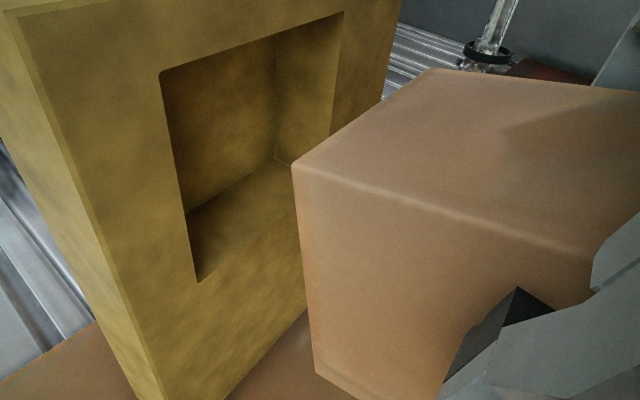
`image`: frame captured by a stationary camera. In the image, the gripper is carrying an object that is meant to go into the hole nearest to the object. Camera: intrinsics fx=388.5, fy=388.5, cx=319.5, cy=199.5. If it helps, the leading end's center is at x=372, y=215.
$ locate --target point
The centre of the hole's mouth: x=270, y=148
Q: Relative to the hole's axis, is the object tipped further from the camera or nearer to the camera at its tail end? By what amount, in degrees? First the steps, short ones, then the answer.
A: If it were straight, the object would be seen about 75° from end-on
It's seen about 68° from end-on
Its tail end leans 75 - 68 = 7° nearer to the camera, so its leading end points further from the camera
Answer: 7° nearer
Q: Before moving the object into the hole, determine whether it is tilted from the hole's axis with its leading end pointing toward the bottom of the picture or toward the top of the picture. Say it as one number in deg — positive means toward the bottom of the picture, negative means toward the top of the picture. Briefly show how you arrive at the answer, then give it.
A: Leading end at x=372, y=215
30 mm back along its center line: x=496, y=258
If it were straight, that would be at x=487, y=277
The difference has a component of 20.6 px toward the top of the picture
At about 4.56 px/mm, that's 20.6 / 4.56 = 4.5 mm
Its tail end leans asin(4.5 / 30) = 9° that way, so its leading end points toward the bottom of the picture
Answer: 9
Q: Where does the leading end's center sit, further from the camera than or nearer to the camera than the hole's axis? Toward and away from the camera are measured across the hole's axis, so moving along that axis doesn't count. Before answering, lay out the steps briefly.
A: Leading end at x=372, y=215, hole at x=270, y=148
Gap along the axis ≈ 34.8 mm
Pushed straight in, it lands at x=269, y=160
Its miss has a component of 4.3 px further from the camera
Scale that way ≈ 1.91 px/mm
Offset = 4.3 / 1.91 = 2.3 mm
Answer: Further
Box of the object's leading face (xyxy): [287, 65, 429, 373]
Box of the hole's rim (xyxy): [157, 10, 344, 284]
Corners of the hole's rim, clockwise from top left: x=157, y=72, x=344, y=10, x=322, y=183, x=197, y=284
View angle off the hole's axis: 57°
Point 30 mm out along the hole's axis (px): x=360, y=194
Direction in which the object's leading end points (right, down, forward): [-0.82, -0.28, 0.50]
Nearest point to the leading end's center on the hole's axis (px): x=376, y=203
